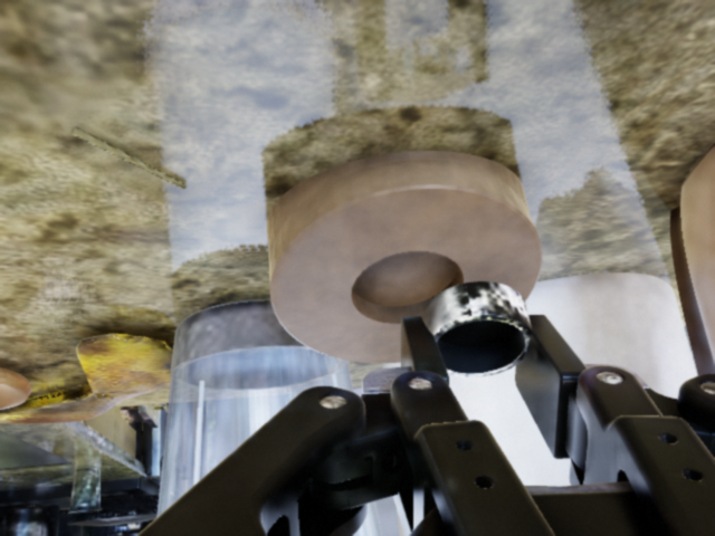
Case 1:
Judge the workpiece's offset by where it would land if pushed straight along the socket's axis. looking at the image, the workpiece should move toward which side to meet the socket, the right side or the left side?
the left side

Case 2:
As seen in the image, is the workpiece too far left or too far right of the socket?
Too far right

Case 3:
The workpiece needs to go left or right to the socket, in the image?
Left

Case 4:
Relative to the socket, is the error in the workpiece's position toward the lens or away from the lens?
Toward the lens

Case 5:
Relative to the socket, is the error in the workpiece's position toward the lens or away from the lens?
Toward the lens

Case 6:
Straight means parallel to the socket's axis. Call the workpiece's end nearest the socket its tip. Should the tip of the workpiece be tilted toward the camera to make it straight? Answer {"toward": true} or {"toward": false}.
{"toward": true}

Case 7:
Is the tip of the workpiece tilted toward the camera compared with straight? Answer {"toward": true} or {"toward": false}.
{"toward": false}

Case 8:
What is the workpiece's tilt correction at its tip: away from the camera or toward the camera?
The tip needs 2.5° toward the camera.

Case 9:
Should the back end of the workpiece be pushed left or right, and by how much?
Right, 4.9°
